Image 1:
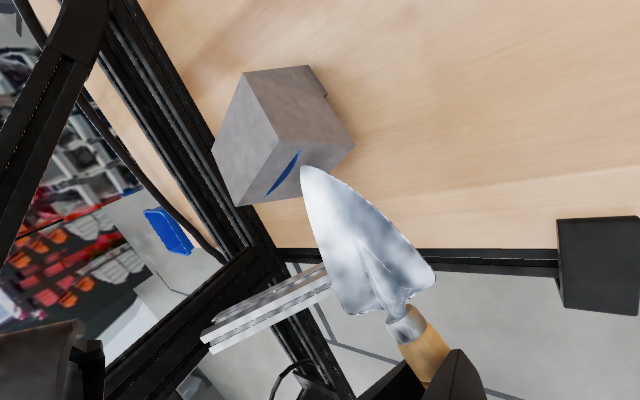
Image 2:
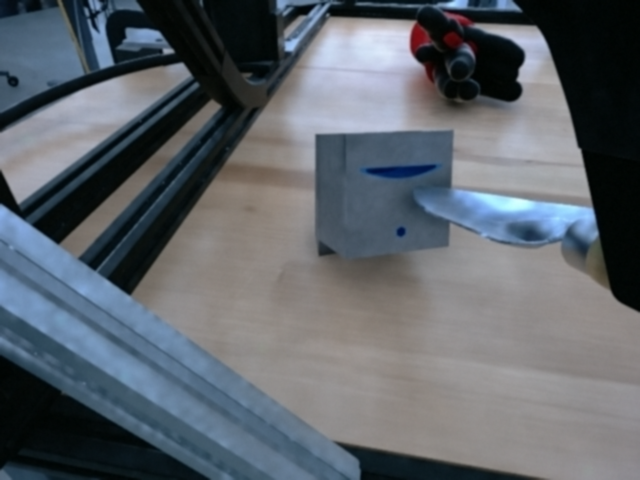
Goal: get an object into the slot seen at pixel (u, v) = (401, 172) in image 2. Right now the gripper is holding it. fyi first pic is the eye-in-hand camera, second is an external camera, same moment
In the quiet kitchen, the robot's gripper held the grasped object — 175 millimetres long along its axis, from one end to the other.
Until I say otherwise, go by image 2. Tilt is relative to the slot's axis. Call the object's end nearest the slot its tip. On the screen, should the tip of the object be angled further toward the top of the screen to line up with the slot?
No
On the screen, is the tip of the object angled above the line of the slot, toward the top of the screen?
Yes
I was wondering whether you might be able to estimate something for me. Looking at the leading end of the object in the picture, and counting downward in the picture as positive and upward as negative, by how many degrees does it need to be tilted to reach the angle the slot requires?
+6.8°
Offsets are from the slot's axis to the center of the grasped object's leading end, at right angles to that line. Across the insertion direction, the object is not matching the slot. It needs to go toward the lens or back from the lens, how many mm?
Toward the lens, 9 mm.
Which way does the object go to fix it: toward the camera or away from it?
Toward the camera, 9 mm.
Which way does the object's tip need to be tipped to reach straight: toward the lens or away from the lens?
Away from the lens, by 2.8°.
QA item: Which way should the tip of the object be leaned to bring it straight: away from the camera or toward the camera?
The tip should be leaned 2.8° away from the camera.
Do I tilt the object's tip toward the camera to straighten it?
No.
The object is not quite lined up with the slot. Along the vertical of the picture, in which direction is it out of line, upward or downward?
Downward
